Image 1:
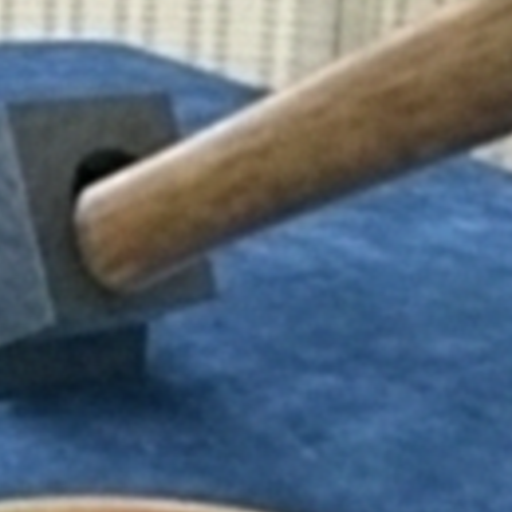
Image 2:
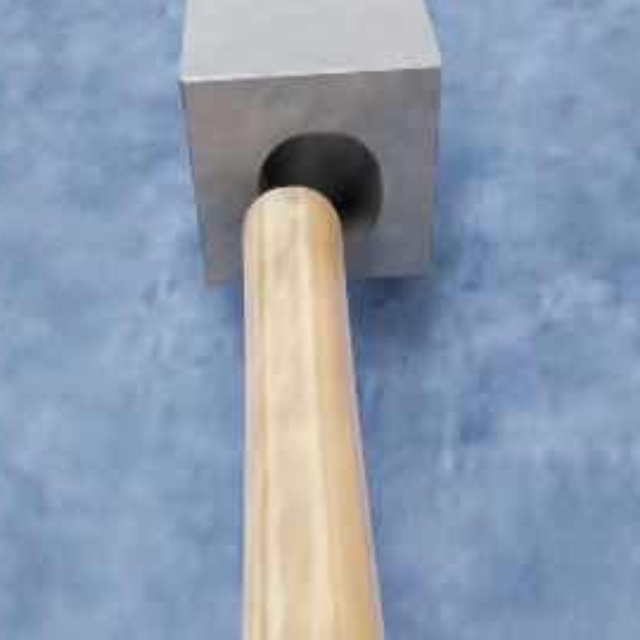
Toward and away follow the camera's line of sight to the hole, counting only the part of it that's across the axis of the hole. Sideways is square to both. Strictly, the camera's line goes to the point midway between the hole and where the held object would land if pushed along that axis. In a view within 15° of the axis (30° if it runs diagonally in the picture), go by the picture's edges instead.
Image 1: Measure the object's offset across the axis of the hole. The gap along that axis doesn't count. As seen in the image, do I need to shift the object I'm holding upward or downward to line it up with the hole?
upward
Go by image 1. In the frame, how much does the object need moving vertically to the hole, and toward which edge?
5.4 mm, toward the top edge
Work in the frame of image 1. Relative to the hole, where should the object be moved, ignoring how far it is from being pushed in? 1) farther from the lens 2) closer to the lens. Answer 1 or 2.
1
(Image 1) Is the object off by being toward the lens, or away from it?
Toward the lens, 8.0 mm.
